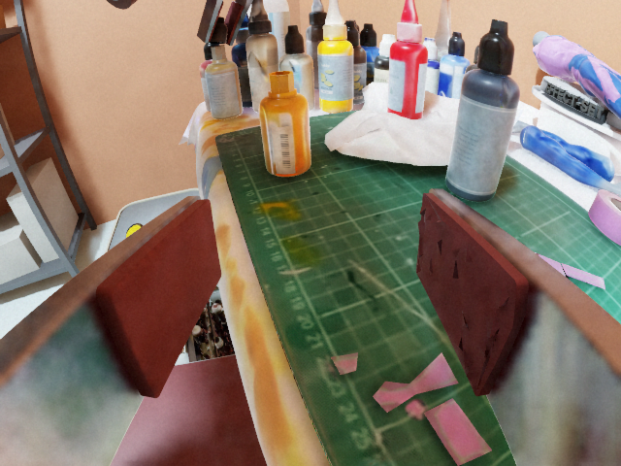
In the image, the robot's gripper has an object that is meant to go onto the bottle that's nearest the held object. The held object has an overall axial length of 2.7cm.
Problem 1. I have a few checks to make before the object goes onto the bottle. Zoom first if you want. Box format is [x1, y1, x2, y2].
[150, 0, 250, 100]
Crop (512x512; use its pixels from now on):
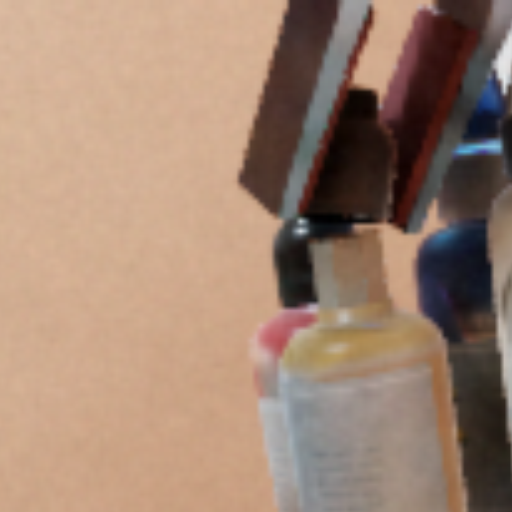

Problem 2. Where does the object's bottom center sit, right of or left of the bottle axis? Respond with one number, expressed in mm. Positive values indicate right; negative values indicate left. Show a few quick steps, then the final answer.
Bottom at [338, 219], bottle at [345, 235]
Gap along the axis ≈ 3.6 mm
Pushed straight on, it lands at [340, 236]
Its miss has a component of 4.3 px left
Scale that way ≈ 5.12 px/mm
Offset = 4.3 / 5.12 = 0.8 mm
So: -0.8

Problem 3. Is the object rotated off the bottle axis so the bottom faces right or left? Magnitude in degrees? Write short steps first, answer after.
Bottom at [338, 219]
20 mm back along its center line: [351, 123]
If it were straight, that would be at [326, 123]
The difference has a component of 24.8 px right
At about 5.18 px/mm, that's 24.8 / 5.18 = 4.8 mm
Its tail end leans asin(4.8 / 20) = 14° that way, so its bottom points left
So: left, 14°

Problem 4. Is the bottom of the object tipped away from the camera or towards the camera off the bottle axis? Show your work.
If it were straight, the object would be seen about 86° from end-on
It's seen about 97° from end-on
Its tail end leans 97 - 86 = 11° away from the camera, so its bottom points towards the camera
So: towards
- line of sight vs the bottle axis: 85°
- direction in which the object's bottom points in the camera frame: [-0.14, 0.89, 0.42]
